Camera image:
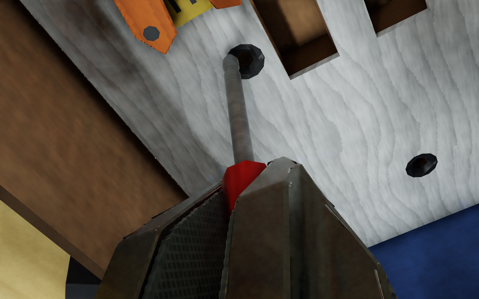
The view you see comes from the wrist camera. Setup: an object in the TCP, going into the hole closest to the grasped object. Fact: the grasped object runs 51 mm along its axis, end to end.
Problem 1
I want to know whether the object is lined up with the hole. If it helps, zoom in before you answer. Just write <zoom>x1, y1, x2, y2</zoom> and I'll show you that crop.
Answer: <zoom>170, 20, 300, 150</zoom>
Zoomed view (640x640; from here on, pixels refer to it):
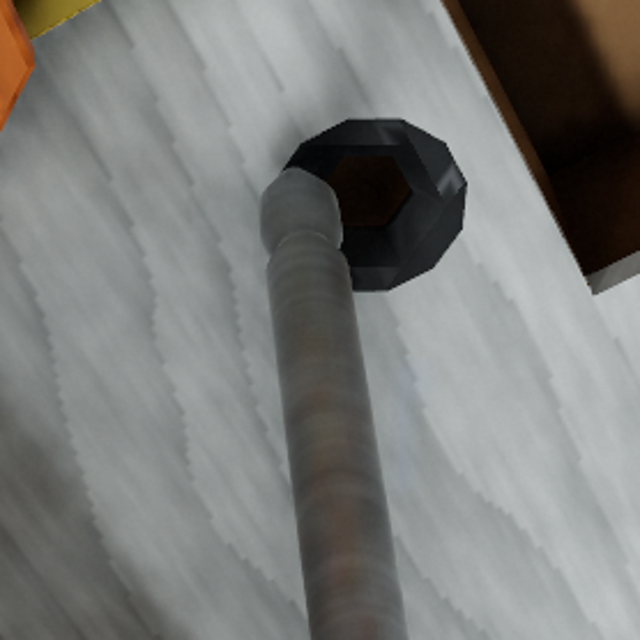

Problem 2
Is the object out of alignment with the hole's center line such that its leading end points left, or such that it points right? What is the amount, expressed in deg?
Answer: Right, 2 deg

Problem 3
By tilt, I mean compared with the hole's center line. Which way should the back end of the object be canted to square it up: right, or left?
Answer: It should be canted right.

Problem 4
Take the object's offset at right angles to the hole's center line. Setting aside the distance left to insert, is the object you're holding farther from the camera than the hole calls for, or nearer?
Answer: Nearer

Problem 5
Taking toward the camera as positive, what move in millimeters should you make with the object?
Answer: -3.1 mm

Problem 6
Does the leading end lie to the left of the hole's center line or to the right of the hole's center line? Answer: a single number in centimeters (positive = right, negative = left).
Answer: -0.34

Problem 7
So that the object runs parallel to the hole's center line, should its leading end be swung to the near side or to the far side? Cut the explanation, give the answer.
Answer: Far side

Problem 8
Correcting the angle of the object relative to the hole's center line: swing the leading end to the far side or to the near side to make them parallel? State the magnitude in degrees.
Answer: Far side, 4 deg

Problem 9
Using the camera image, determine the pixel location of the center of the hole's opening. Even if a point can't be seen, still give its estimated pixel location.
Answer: [369, 207]

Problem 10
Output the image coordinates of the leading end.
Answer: [293, 178]

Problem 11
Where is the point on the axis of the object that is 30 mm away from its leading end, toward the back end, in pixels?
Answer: [352, 588]

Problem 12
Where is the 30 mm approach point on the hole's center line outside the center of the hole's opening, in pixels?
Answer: [463, 568]

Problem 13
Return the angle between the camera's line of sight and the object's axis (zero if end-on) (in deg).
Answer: 34 deg

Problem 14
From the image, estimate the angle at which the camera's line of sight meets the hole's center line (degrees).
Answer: 31 deg

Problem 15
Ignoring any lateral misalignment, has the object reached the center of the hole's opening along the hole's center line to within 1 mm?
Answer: Yes

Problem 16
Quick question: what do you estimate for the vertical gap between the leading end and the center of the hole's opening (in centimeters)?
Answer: 0.08 cm

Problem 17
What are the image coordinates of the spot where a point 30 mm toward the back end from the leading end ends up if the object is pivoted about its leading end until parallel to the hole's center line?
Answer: [372, 543]

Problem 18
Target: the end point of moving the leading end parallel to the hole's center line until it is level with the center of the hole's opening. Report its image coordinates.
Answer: [291, 171]
